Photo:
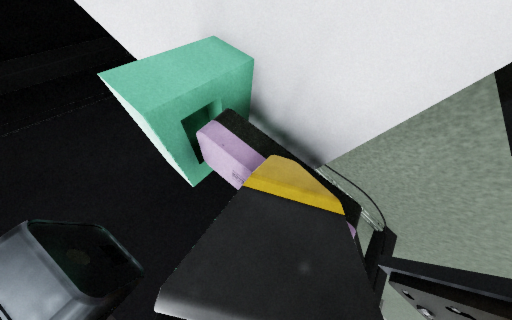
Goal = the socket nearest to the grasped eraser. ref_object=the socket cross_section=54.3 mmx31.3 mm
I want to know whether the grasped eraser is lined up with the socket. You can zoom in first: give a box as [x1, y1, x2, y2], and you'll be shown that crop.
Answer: [130, 50, 270, 190]
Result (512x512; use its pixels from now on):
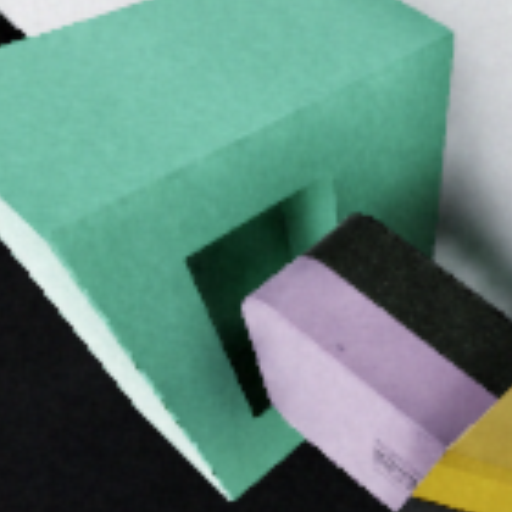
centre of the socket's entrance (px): [288, 312]
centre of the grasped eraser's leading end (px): [300, 313]
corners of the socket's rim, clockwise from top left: [182, 257], [331, 170], [349, 345], [255, 419]
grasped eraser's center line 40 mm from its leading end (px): [447, 430]
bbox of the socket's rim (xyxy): [182, 170, 349, 419]
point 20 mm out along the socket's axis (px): [355, 368]
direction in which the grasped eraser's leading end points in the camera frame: [-0.78, -0.61, 0.14]
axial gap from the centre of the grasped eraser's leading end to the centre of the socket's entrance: 2 mm
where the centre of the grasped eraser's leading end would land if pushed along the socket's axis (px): [293, 307]
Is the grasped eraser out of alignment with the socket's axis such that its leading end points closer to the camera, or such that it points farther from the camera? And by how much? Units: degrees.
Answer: closer, 6°
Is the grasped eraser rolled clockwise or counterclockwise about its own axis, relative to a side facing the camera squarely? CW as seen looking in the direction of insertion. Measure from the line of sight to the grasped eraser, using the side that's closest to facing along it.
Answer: clockwise
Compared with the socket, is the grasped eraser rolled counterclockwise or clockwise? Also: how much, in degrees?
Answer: counterclockwise, 1°
